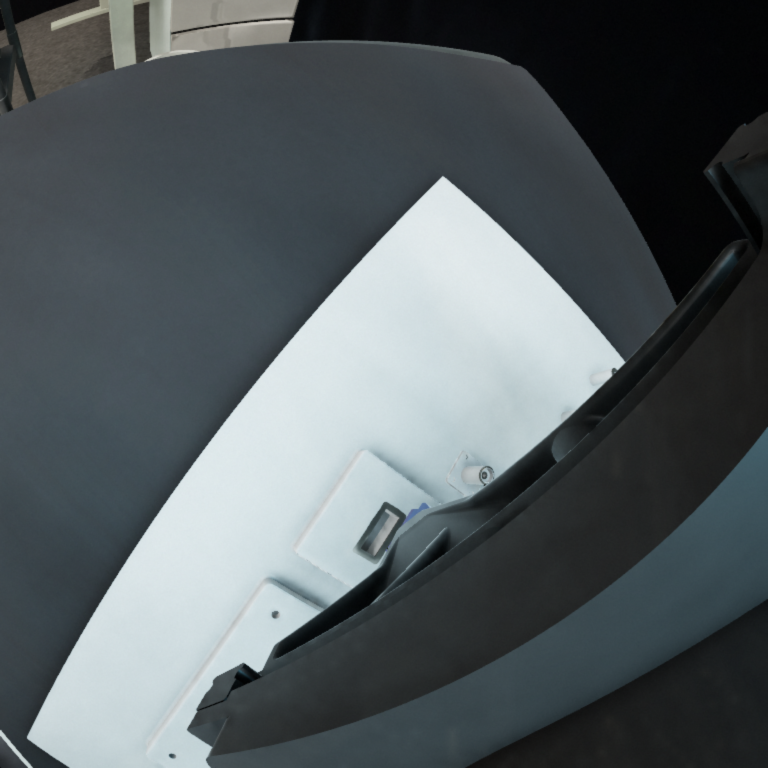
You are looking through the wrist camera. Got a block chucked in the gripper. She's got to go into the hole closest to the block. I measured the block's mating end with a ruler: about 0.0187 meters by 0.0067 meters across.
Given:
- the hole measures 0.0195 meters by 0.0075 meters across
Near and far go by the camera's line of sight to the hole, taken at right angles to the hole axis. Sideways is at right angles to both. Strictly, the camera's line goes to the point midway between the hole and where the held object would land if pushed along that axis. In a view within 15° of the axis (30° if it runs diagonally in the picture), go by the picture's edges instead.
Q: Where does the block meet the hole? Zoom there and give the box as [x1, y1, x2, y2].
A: [340, 470, 450, 580]
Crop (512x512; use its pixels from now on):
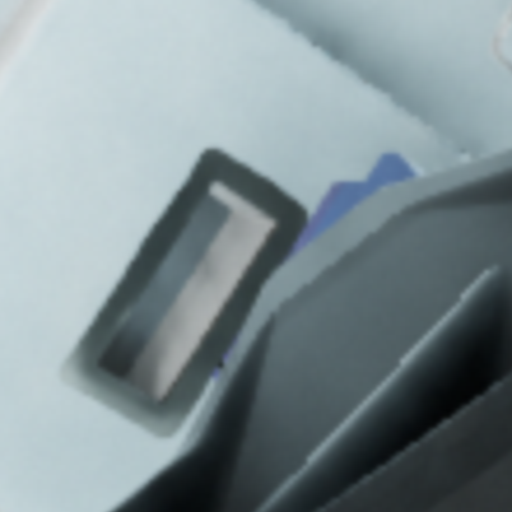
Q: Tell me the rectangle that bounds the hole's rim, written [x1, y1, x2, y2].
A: [94, 178, 280, 407]
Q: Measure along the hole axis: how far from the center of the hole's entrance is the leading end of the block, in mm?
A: 17 mm
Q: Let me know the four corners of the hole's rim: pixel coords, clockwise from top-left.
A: (215, 178), (280, 222), (162, 407), (94, 365)
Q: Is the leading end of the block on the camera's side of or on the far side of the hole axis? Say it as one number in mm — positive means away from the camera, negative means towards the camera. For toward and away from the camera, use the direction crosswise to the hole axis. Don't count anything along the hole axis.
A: 2
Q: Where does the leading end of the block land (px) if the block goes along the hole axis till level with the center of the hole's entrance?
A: (223, 270)
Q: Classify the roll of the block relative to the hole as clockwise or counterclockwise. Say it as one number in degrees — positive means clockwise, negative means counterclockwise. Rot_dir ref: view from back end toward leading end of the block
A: 2
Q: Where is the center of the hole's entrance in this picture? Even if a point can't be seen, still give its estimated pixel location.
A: (189, 293)
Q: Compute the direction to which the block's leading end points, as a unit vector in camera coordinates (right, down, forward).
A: [-0.36, 0.30, 0.88]
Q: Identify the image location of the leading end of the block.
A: (305, 301)
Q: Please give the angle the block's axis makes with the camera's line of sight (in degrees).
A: 25
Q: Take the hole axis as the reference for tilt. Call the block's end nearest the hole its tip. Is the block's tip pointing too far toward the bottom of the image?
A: Yes
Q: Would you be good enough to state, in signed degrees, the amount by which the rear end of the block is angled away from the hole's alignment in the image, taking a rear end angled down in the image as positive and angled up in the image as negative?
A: -6°
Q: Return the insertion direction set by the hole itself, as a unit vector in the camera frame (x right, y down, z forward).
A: [-0.36, 0.19, 0.91]
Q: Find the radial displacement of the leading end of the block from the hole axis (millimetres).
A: 4
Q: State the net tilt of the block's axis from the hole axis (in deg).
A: 6
